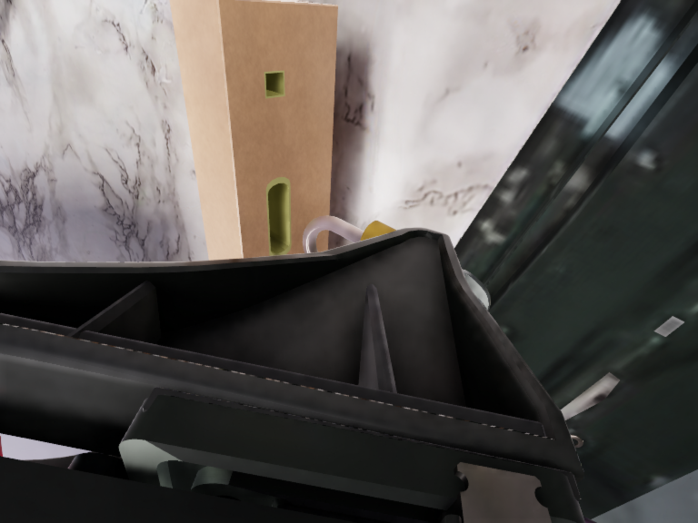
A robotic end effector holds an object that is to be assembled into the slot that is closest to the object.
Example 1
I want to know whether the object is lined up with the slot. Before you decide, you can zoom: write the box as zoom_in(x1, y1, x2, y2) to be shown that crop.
zoom_in(230, 160, 360, 290)
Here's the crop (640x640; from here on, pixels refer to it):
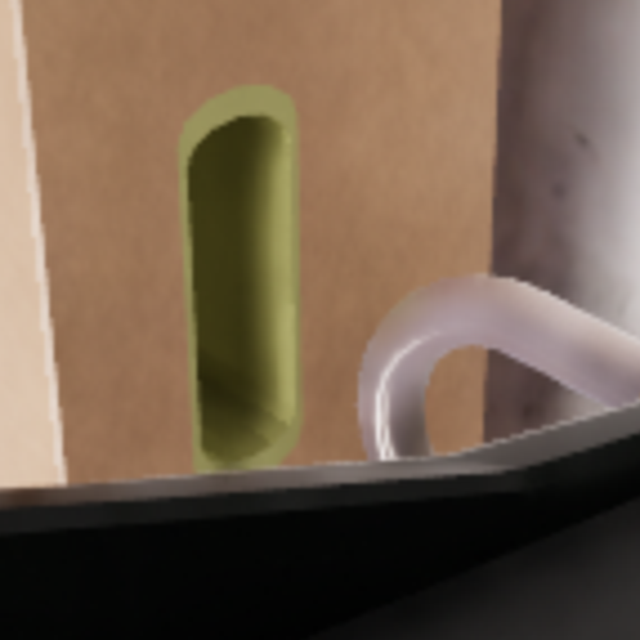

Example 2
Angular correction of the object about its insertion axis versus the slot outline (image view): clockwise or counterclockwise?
counterclockwise

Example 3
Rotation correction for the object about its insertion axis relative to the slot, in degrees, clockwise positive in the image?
-2

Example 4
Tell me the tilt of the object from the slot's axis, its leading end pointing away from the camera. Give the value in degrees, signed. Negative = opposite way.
-15

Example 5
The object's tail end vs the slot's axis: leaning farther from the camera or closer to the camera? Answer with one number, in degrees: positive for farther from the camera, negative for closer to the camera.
15
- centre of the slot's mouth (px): (244, 296)
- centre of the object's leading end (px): (366, 366)
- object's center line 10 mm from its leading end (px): (474, 426)
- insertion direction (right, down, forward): [-0.71, -0.42, 0.56]
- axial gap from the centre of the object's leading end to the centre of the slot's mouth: 14.6 mm
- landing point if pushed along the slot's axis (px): (245, 294)
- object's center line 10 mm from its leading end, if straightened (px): (456, 420)
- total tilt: 15 degrees
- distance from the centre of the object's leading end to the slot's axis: 0.2 mm
